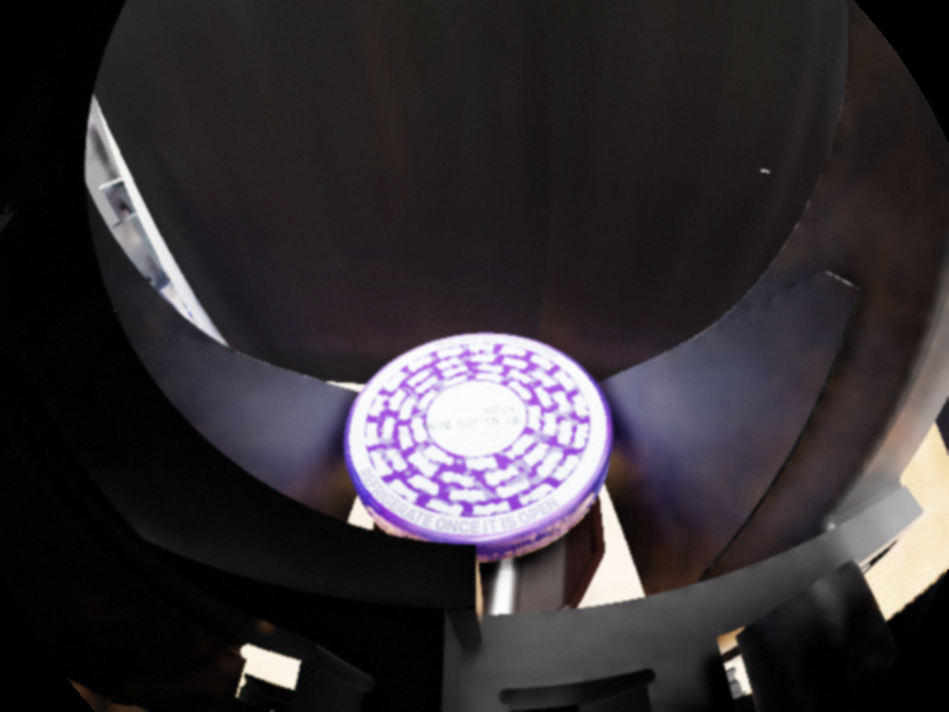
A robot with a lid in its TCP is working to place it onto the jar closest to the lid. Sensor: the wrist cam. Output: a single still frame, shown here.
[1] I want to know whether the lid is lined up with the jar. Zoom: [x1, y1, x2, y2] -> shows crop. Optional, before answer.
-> [310, 202, 820, 712]
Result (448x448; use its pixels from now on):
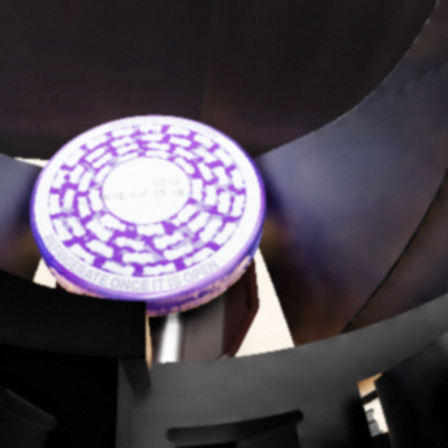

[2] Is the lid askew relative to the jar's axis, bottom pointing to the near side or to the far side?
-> Near side

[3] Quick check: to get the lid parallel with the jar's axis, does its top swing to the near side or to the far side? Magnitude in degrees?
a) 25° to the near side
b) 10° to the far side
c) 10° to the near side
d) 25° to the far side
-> c

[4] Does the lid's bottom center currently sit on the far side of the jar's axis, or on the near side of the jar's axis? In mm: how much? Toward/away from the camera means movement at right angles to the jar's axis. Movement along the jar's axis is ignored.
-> Far side, 22 mm
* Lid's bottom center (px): (147, 205)
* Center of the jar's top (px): (156, 286)
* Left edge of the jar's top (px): (52, 291)
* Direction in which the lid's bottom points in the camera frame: [0.07, 0.77, 0.63]

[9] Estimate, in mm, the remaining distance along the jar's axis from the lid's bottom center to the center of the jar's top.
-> Hard to tell when looking along the axis: about 5 to 16 mm. A side view would help.
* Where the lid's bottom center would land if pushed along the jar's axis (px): (149, 218)
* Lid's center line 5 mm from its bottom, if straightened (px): (146, 197)
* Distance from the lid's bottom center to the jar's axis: 22 mm
